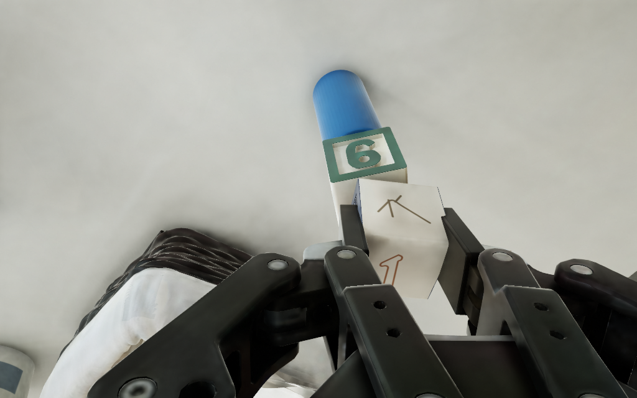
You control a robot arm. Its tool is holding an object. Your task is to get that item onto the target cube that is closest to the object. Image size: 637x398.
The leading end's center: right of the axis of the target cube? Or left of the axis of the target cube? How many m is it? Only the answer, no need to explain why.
Right, 0.0051 m

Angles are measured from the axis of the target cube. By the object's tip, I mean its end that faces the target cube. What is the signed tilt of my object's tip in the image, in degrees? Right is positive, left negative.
6.1°

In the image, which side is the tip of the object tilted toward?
Right

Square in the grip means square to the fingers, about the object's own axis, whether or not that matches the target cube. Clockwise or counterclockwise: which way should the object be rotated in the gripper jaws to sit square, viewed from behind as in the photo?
Counterclockwise

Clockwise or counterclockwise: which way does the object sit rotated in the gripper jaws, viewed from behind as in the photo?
Clockwise

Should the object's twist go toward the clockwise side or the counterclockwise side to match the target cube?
counterclockwise

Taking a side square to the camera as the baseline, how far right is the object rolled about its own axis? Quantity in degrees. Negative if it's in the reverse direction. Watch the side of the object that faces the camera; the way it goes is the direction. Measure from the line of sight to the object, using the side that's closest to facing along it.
21.2

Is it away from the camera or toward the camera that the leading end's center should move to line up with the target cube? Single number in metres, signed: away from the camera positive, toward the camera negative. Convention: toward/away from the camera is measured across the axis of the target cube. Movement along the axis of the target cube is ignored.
-0.0024

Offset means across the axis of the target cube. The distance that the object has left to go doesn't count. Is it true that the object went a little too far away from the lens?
Yes
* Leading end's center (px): (388, 210)
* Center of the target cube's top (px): (372, 204)
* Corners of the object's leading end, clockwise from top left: (357, 176), (437, 185), (415, 241), (343, 234)
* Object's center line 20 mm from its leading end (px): (395, 248)
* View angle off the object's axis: 43.1°
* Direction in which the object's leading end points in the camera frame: [0.00, -0.65, 0.76]
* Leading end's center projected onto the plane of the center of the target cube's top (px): (386, 204)
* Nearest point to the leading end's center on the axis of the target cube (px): (374, 210)
